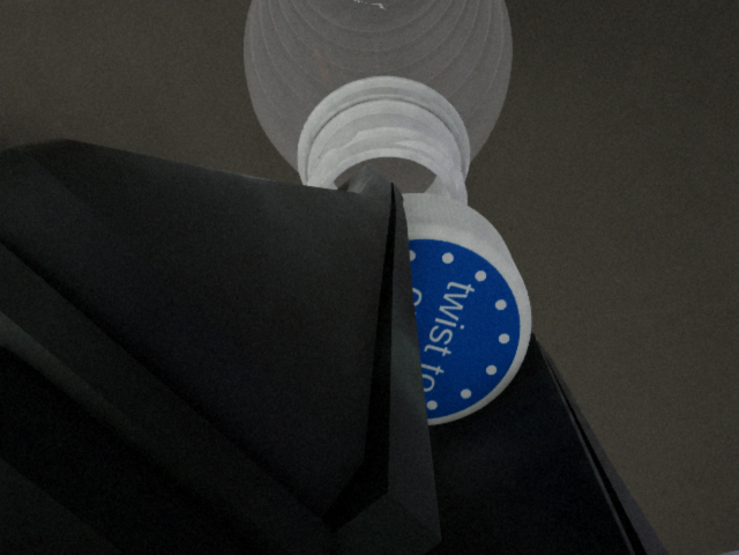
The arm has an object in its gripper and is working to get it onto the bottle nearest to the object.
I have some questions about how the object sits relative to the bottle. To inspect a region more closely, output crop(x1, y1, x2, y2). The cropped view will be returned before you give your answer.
crop(180, 70, 590, 480)
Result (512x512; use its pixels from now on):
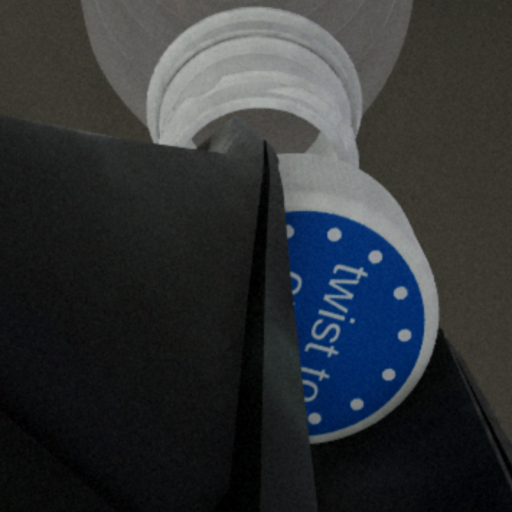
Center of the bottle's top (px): x=258, y=183
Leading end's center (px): x=293, y=274
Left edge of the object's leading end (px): x=169, y=287
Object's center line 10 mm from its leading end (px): x=298, y=307
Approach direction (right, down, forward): [-0.02, -0.59, 0.81]
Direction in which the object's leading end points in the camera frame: [0.00, -0.35, 0.94]
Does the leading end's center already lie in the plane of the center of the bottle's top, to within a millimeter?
No
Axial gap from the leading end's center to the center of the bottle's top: 15 mm
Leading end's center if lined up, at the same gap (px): x=263, y=250
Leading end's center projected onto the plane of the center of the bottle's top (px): x=285, y=207
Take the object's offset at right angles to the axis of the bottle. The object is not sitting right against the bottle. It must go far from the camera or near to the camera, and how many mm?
Near to the camera, by 4 mm.
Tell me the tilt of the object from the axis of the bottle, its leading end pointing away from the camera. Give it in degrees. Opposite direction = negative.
16
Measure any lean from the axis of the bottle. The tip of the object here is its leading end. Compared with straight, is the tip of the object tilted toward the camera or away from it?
The tip is tilted 16° away from the camera.
